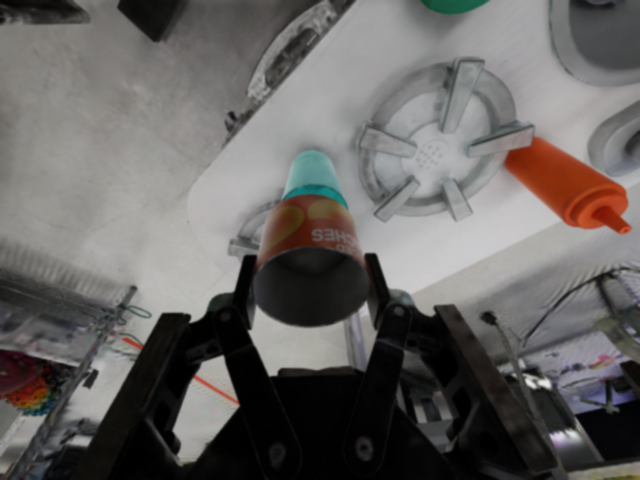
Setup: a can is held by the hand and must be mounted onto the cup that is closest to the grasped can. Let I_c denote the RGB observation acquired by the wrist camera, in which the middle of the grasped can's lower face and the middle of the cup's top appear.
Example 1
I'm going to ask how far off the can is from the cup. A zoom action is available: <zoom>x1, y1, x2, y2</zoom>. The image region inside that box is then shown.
<zoom>210, 120, 420, 330</zoom>
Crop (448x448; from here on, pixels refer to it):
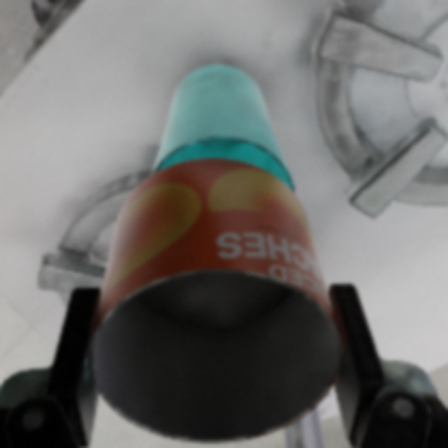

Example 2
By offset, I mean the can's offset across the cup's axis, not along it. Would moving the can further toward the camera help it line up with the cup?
Yes

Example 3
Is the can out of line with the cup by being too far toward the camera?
No

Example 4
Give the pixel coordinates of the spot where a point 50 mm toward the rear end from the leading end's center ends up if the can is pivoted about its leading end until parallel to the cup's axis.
[214, 361]

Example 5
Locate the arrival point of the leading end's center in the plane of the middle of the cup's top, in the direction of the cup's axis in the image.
[212, 234]

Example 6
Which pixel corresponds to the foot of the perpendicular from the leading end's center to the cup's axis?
[221, 212]

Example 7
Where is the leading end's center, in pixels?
[212, 243]

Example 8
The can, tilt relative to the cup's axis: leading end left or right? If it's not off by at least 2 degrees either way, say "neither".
neither

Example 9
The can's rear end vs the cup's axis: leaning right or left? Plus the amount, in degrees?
right, 1 degree

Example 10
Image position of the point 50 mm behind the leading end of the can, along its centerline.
[216, 353]

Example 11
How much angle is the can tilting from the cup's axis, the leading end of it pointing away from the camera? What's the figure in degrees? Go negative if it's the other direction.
4

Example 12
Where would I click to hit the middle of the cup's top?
[221, 203]

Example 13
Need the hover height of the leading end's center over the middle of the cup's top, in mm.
5 mm

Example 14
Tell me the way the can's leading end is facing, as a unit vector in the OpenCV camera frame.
[-0.05, -0.60, 0.80]

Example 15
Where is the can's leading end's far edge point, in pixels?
[214, 314]
